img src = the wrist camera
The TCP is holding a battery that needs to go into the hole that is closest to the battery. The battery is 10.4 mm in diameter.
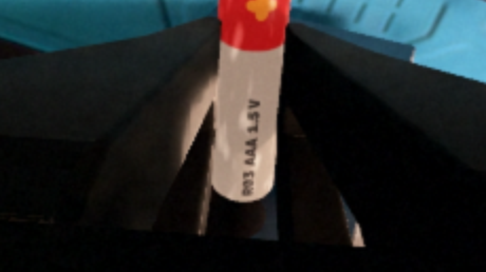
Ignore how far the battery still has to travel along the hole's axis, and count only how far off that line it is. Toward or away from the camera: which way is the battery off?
Away from the camera

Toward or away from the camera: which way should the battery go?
Toward the camera
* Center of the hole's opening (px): [229, 213]
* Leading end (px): [241, 181]
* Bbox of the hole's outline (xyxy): [193, 187, 265, 241]
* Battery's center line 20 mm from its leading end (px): [248, 80]
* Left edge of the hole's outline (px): [193, 210]
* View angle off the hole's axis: 46°
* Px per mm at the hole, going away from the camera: 4.6
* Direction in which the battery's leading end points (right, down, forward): [-0.04, 0.91, 0.41]
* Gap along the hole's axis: 2.6 mm
